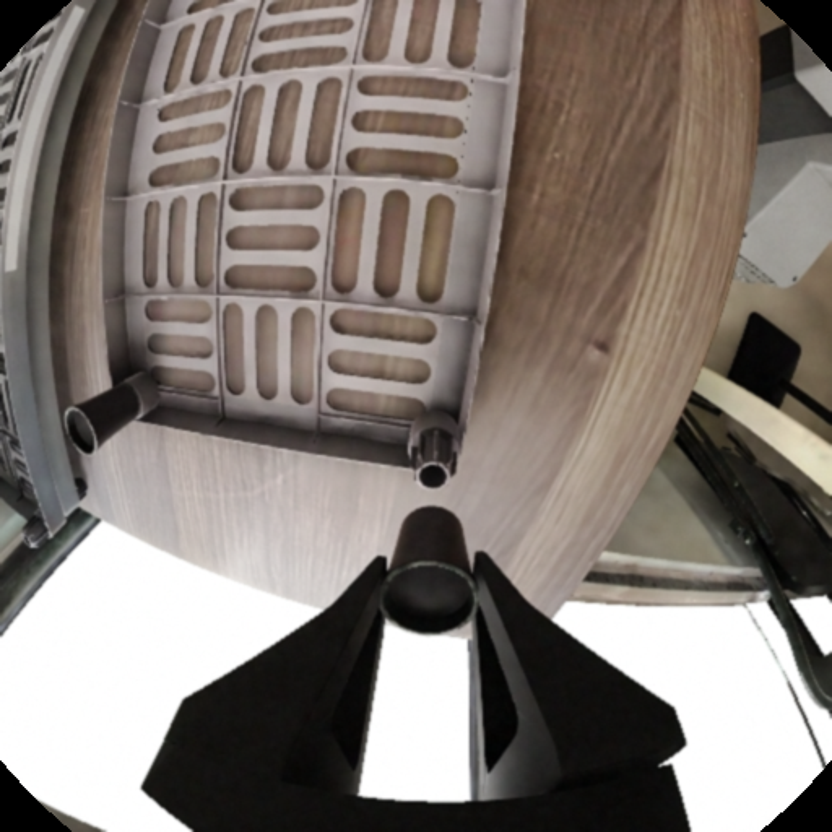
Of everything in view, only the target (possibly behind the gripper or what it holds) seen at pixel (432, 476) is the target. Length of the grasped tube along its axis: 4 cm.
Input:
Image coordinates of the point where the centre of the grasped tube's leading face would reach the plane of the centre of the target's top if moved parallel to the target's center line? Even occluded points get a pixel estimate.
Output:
(433, 492)
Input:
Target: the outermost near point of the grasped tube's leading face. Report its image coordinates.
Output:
(432, 504)
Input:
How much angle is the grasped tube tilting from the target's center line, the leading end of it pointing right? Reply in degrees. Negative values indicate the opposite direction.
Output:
0
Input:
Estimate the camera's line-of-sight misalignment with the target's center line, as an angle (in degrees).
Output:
33°
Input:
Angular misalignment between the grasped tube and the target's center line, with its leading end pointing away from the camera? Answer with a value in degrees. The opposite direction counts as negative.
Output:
13
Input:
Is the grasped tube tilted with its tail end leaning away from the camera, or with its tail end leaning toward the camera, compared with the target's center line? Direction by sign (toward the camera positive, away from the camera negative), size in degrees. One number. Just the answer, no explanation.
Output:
13
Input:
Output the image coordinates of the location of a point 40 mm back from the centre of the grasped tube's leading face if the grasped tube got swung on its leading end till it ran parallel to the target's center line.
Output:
(427, 622)
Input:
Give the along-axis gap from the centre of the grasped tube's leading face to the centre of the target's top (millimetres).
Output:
24.9 mm
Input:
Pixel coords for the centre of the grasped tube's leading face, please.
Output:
(431, 531)
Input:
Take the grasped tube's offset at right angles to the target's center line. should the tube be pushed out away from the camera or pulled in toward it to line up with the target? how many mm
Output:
pulled in toward the camera, 7.9 mm
